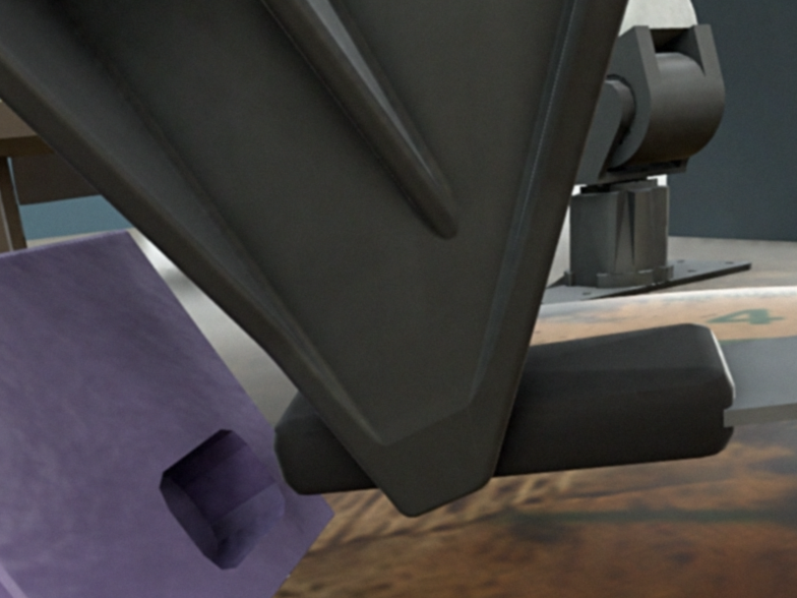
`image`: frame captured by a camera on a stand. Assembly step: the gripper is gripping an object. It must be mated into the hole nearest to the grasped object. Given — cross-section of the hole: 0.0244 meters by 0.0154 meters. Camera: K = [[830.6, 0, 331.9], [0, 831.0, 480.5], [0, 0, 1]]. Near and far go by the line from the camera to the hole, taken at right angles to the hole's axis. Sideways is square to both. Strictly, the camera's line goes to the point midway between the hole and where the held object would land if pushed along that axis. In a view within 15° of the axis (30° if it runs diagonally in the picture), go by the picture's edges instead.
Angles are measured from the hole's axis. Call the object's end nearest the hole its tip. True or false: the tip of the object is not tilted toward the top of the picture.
False
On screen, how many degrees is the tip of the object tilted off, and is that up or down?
25°, up
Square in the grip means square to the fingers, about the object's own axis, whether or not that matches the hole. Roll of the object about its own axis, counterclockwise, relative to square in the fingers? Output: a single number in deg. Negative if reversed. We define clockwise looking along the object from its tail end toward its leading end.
1
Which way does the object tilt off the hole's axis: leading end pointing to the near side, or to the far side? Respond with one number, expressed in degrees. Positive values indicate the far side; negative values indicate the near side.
-4
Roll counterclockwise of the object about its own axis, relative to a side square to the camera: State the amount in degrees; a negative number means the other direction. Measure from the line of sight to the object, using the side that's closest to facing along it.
26
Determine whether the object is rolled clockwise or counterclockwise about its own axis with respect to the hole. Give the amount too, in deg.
10° counterclockwise
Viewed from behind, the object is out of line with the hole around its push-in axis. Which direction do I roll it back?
Clockwise
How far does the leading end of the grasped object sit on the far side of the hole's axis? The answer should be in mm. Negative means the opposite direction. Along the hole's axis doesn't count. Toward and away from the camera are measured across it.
8.8
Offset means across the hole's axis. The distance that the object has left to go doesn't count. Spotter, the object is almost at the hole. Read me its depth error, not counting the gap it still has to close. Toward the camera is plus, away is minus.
-8.8 mm
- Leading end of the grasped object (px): [291, 436]
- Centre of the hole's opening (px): [227, 494]
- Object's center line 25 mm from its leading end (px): [467, 414]
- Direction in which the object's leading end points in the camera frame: [-0.94, 0.09, 0.34]
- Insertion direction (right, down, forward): [-0.75, 0.47, 0.46]
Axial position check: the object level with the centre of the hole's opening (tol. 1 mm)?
No
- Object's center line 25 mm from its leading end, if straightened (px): [434, 338]
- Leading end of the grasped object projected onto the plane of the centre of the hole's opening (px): [248, 464]
